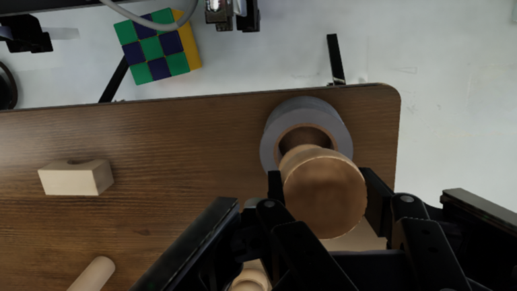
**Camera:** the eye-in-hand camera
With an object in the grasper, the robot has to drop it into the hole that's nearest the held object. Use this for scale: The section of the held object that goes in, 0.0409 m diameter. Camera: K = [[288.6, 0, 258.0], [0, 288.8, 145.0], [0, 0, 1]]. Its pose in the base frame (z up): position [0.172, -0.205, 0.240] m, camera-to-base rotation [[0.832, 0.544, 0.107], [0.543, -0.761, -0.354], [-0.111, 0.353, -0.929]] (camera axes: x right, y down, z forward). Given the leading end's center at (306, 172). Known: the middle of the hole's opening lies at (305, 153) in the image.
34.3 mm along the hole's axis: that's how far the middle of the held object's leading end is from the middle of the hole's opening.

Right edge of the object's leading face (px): (335, 168)
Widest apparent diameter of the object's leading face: 58 px
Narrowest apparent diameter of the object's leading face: 56 px
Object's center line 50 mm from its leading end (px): (321, 194)
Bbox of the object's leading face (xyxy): [278, 143, 335, 199]
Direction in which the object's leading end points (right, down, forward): [0.01, -0.15, 0.99]
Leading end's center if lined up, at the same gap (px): (307, 171)
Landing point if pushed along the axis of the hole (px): (305, 153)
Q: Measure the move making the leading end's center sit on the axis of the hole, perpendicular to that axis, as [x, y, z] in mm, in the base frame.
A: [0.1, 0.2, 0.0]
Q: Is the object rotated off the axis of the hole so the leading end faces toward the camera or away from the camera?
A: Away
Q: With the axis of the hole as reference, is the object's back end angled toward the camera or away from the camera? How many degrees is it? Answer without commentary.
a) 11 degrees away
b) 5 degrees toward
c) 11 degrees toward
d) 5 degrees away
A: c
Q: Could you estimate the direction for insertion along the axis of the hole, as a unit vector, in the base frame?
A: [0.00, 0.00, -1.00]
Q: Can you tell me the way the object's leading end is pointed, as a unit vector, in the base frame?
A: [0.03, -0.23, -0.97]
